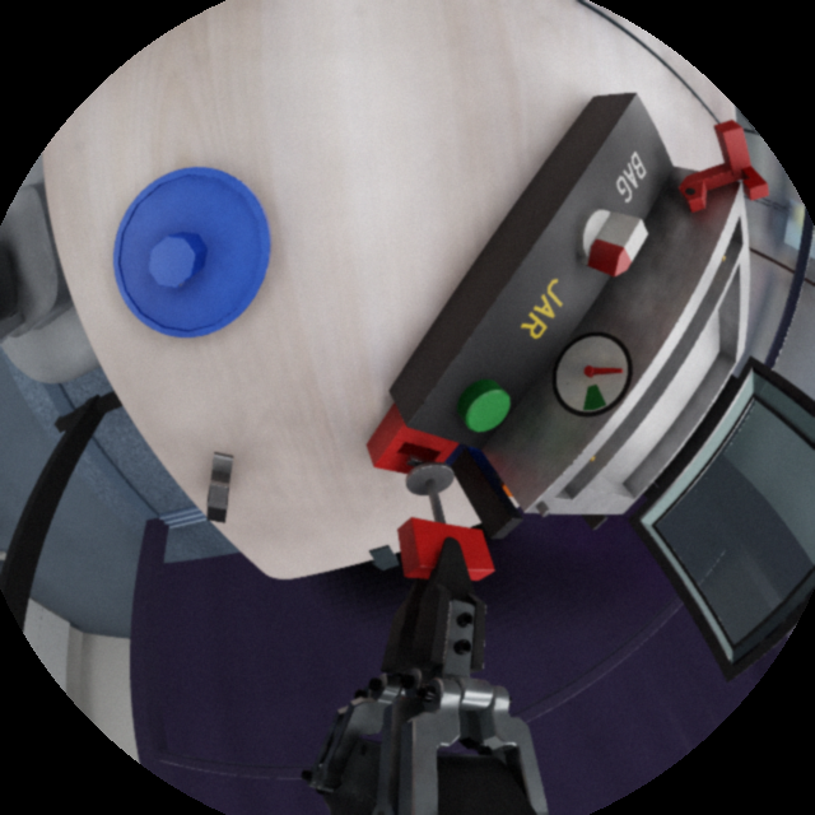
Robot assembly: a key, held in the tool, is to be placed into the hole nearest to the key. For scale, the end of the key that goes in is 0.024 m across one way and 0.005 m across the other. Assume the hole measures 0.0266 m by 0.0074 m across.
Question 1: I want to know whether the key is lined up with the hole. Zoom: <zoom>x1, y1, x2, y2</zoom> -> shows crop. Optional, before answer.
<zoom>350, 440, 500, 590</zoom>
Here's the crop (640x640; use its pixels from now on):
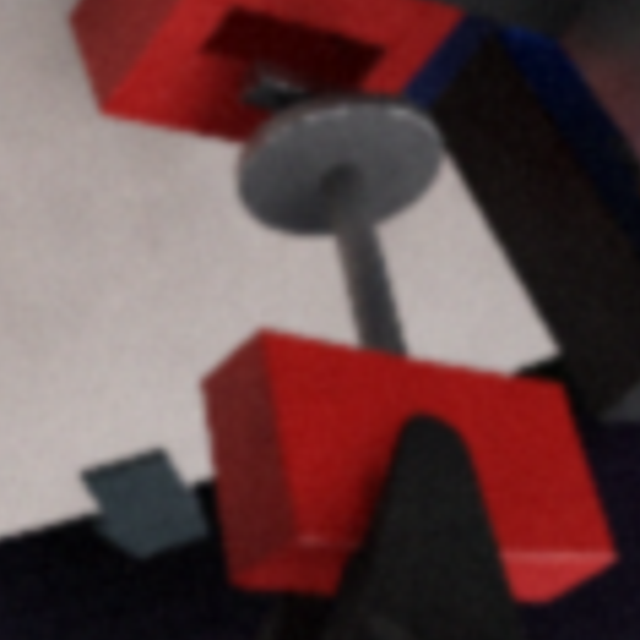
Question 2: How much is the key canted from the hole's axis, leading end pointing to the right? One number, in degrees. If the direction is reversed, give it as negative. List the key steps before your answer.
Leading end at [319, 86]
30 mm back along its center line: [366, 277]
If it were straight, that would be at [409, 264]
The difference has a component of 44.4 px to the left
At about 8.59 px/mm, that's 44.4 / 8.59 = 5.2 mm
Its rear end leans asin(5.2 / 30) = 10° that way, so its leading end points to the right
=> 10
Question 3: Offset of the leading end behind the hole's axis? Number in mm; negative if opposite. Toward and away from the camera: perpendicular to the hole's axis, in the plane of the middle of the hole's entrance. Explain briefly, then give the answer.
Leading end at [319, 86], hole at [299, 50]
Gap along the axis ≈ 4.7 mm
Pushed straight in, it lands at [307, 61]
Its miss has a component of 13.9 px away from the viewer
Scale that way ≈ 4.85 px/mm
Offset = 13.9 / 4.85 = 2.9 mm
=> 2.9
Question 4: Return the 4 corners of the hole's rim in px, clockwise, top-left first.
[233, 7], [389, 49], [357, 89], [201, 50]
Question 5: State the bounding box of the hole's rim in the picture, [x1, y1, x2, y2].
[201, 7, 389, 89]
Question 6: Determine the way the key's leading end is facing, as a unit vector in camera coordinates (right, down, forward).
[-0.14, -0.62, 0.77]
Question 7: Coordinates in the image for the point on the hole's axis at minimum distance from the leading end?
[311, 75]
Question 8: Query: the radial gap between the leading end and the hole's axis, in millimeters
2.9 mm
